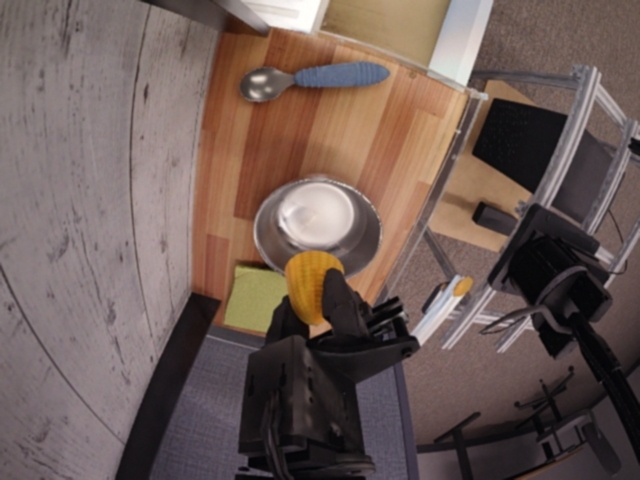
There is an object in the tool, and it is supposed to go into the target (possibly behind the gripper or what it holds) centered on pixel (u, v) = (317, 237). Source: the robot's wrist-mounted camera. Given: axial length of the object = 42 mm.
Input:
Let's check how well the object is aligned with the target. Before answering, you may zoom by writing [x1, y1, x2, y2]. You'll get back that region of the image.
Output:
[170, 60, 450, 340]
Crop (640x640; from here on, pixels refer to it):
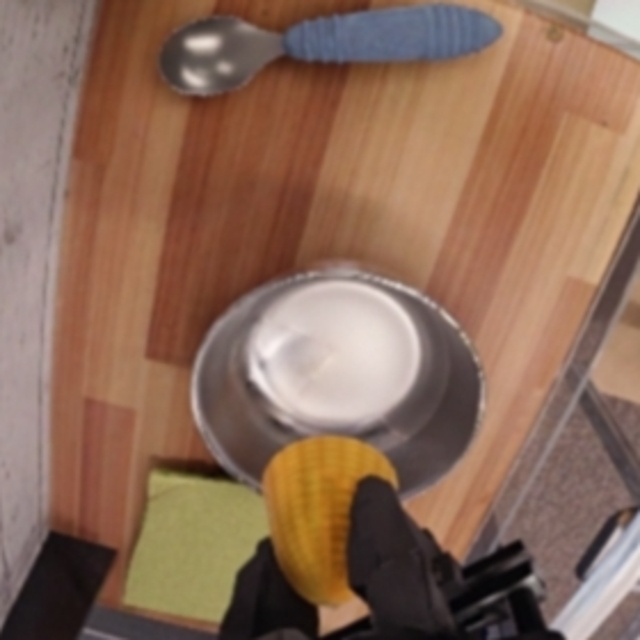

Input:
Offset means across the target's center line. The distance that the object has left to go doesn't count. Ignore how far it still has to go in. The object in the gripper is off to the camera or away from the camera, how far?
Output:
To the camera, 12 mm.

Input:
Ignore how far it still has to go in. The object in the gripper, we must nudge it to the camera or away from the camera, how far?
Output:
Away from the camera, 12 mm.

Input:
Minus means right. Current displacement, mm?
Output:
2 mm

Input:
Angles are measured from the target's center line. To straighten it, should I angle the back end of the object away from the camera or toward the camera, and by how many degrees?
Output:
Toward the camera, 3 degrees
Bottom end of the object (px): [329, 490]
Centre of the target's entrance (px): [338, 406]
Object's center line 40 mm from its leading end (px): [330, 593]
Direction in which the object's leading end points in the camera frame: [-0.02, -0.57, 0.82]
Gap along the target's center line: 69 mm
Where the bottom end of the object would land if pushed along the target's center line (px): [333, 379]
